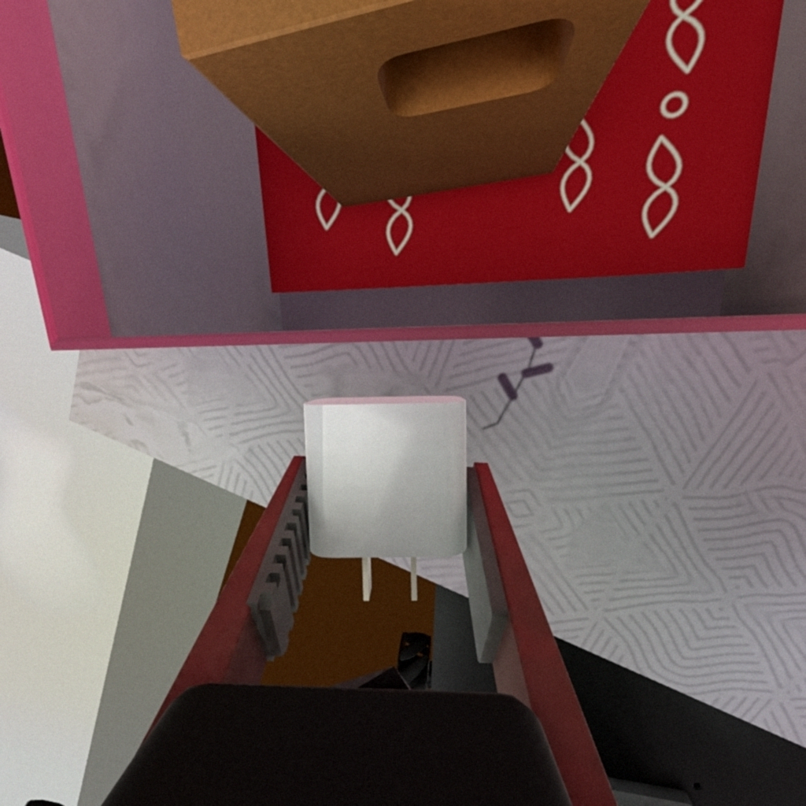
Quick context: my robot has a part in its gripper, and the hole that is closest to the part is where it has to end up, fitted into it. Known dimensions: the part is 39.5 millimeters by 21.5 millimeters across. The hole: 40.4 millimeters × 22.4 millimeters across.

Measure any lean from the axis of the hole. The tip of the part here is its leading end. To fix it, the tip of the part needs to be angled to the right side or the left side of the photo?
It needs to be angled to the left side.
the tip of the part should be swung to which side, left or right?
left
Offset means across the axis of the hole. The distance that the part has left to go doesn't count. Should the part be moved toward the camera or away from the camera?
away from the camera
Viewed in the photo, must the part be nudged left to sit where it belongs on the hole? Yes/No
No
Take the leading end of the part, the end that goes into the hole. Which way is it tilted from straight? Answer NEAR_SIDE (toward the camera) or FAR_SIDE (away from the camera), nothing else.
FAR_SIDE
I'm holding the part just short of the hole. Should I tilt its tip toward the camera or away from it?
Toward the camera.
